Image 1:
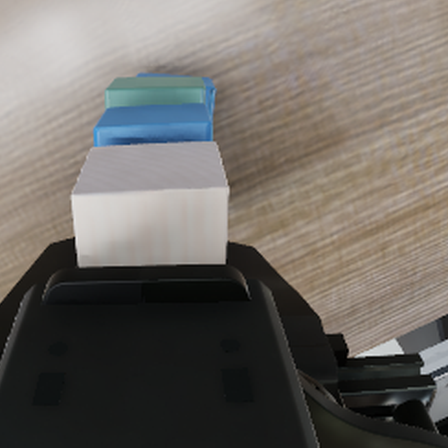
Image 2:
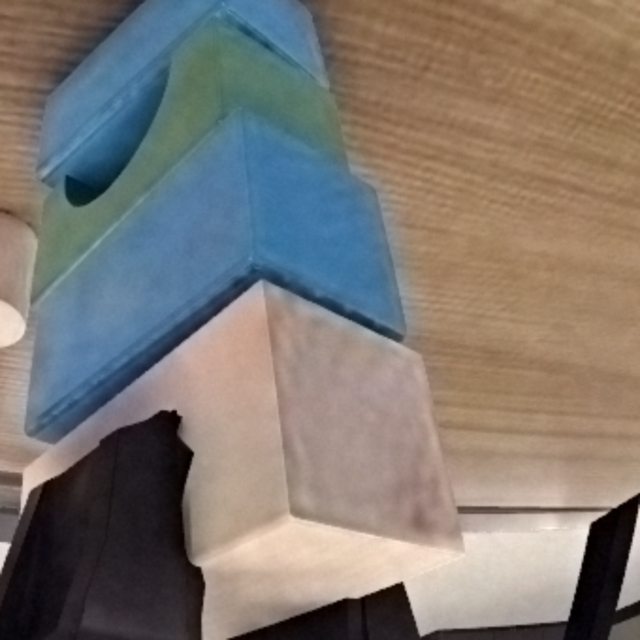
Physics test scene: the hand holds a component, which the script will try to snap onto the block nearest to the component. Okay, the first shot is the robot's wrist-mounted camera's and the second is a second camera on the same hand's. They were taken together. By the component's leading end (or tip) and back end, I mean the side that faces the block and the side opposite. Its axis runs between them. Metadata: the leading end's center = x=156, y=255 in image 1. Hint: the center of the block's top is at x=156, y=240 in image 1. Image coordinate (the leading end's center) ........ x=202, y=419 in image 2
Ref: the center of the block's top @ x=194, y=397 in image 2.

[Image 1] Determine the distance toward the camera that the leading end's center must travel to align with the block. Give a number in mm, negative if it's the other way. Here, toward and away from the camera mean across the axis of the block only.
2.1
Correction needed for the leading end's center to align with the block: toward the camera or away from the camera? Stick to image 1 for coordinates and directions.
toward
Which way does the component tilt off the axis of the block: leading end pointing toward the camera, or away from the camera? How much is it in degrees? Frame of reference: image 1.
toward, 4 degrees
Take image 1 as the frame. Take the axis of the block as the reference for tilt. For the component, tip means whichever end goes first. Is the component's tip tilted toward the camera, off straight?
Yes.
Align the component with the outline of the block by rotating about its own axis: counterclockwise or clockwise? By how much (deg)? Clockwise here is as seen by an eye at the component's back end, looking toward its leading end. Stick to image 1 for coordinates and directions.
0 degrees
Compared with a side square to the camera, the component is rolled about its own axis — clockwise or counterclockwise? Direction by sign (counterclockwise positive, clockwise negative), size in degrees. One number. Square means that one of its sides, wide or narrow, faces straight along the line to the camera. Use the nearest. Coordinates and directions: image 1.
3
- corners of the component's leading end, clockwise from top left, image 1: x=90, y=143, x=216, y=141, x=210, y=346, x=108, y=348
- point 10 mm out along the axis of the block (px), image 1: x=155, y=256
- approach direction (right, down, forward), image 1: [-0.02, -0.47, 0.88]
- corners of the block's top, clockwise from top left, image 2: x=19, y=437, x=254, y=258, x=413, y=341, x=158, y=479
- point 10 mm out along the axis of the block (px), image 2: x=194, y=456
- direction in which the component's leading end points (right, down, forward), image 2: [-0.01, -0.78, 0.62]
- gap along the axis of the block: 4.6 mm
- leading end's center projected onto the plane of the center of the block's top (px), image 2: x=202, y=392
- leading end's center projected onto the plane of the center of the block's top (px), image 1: x=156, y=247
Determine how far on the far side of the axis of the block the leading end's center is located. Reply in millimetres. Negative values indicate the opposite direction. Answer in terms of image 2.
-1.6
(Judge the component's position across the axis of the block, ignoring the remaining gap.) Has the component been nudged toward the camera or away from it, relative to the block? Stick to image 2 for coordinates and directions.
Toward it
